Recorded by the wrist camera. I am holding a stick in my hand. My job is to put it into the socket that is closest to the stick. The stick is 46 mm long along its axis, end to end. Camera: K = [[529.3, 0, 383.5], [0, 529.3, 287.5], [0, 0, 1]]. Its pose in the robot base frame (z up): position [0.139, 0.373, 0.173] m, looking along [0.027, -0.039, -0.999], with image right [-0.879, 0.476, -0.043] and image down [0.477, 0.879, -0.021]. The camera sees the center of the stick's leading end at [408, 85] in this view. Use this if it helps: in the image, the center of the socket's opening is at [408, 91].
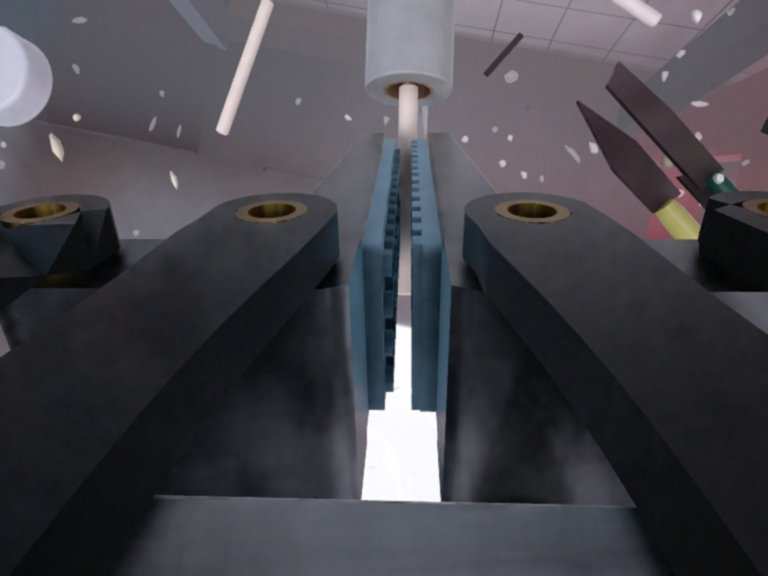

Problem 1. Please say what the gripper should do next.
Move the stick 3.5 mm away from the viewer. Then guide it straight in.
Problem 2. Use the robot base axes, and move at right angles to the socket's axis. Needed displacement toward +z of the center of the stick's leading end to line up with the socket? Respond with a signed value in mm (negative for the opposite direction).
-3.5
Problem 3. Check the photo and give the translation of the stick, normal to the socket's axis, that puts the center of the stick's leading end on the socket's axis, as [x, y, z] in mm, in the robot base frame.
[0.0, 0.0, -3.5]
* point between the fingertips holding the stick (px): [405, 193]
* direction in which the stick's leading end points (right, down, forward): [0.02, -1.00, -0.01]
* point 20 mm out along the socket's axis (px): [405, 179]
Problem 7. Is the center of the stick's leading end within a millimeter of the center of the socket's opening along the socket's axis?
yes
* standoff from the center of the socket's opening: 0.2 mm
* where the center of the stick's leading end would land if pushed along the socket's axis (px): [408, 85]
